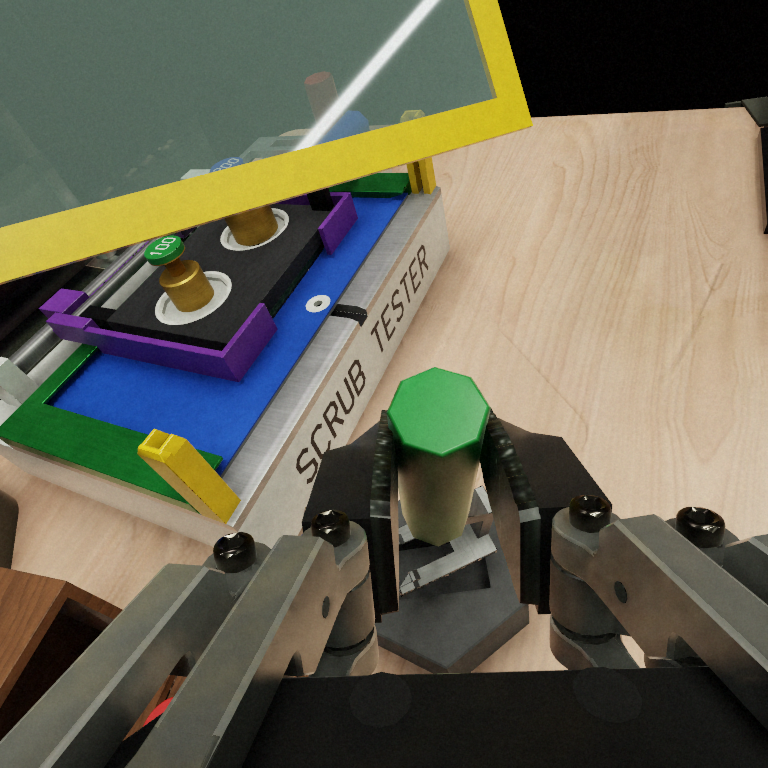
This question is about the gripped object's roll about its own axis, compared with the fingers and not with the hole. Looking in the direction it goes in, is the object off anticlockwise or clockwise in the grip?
anticlockwise
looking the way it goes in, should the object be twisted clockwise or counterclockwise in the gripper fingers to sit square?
clockwise
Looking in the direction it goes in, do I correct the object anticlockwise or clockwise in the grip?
clockwise
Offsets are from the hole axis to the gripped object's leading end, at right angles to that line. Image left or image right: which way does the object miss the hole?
Image right
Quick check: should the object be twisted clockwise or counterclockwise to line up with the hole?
clockwise
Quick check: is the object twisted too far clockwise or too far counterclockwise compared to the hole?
counterclockwise
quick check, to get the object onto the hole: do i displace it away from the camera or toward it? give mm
away from the camera, 1 mm
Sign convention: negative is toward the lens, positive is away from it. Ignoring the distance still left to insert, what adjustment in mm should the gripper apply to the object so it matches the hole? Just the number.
1
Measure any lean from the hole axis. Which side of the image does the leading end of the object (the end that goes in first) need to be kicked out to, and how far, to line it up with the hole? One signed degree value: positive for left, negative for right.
-5°
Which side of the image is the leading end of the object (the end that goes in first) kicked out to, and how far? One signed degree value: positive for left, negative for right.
5°
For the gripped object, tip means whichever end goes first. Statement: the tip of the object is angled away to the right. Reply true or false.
false
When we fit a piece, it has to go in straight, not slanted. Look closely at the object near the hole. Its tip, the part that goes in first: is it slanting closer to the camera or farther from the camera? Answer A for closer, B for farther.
B
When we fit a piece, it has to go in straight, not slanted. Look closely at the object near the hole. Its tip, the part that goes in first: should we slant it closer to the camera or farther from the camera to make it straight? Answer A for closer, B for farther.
A
